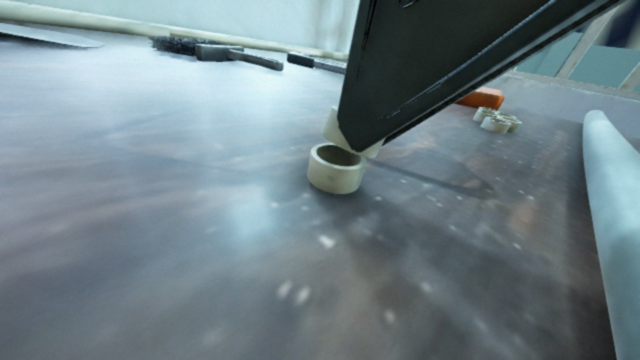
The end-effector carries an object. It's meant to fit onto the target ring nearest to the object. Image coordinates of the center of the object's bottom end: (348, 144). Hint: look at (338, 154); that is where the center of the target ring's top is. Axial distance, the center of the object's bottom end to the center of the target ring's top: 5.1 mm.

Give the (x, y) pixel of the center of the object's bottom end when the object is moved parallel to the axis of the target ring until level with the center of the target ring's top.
(344, 157)
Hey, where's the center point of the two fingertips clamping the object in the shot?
(346, 117)
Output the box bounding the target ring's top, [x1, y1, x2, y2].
[310, 142, 366, 169]
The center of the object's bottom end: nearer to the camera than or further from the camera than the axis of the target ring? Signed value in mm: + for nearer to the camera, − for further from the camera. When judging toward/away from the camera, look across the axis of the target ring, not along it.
1
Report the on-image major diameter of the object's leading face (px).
59 px
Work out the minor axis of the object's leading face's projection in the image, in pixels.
11 px
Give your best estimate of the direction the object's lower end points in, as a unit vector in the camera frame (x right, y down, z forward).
[-0.38, 0.85, 0.38]
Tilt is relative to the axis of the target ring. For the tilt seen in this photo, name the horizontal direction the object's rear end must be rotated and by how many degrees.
Left, 11.3°
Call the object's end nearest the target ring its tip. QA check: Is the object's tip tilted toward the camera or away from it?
The tip is tilted 10.7° toward the camera.
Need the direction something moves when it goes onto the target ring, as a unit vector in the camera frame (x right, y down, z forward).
[-0.16, 0.83, 0.53]
